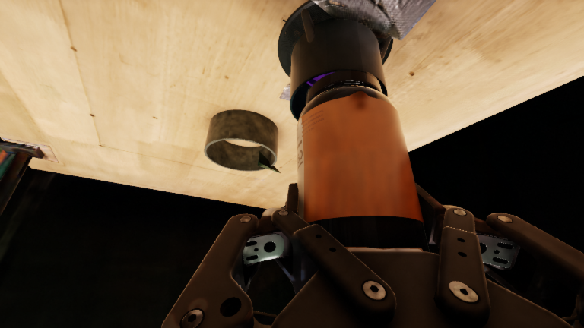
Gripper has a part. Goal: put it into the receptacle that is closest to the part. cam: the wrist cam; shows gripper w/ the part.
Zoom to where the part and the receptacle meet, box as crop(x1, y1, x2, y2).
crop(190, 0, 510, 320)
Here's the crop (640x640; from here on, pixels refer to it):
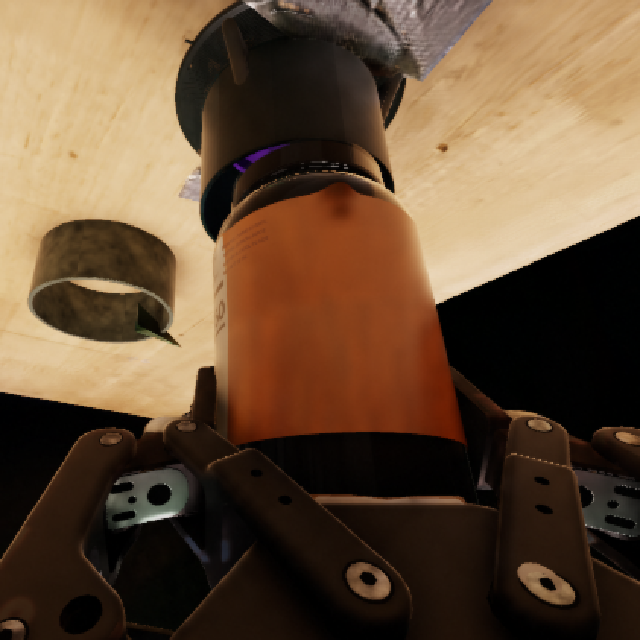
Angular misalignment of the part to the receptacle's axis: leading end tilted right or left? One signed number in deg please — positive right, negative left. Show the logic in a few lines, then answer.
Leading end at (304, 195)
50 mm back along its center line: (316, 310)
If it were straight, that would be at (313, 310)
The difference has a component of 3.1 px right
At about 3.03 px/mm, that's 3.1 / 3.03 = 1.0 mm
Its back end leans asin(1.0 / 50) = 1° that way, so its leading end points left
Answer: -1
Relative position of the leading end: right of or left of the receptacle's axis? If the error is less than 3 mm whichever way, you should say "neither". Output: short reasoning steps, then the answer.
Leading end at (304, 195), receptacle at (294, 213)
Gap along the axis ≈ 4.7 mm
Pushed straight in, it lands at (303, 185)
Its miss has a component of 11.2 px right
Scale that way ≈ 2.53 px/mm
Offset = 11.2 / 2.53 = 4.4 mm
Answer: right
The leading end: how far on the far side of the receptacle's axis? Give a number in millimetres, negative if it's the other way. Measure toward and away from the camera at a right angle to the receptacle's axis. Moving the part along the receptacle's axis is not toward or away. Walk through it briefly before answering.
Leading end at (304, 195), receptacle at (294, 213)
Gap along the axis ≈ 4.7 mm
Pushed straight in, it lands at (303, 185)
Its miss has a component of 26.4 px closer to the camera
Scale that way ≈ 1.64 px/mm
Offset = 26.4 / 1.64 = 16.1 mm
Answer: -16.1
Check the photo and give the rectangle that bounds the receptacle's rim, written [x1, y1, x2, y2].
[204, 142, 390, 263]
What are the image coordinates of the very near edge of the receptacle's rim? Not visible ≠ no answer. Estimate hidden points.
(287, 144)
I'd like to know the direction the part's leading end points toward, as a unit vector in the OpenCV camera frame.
[0.01, -0.90, 0.43]
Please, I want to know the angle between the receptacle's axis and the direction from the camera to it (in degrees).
51
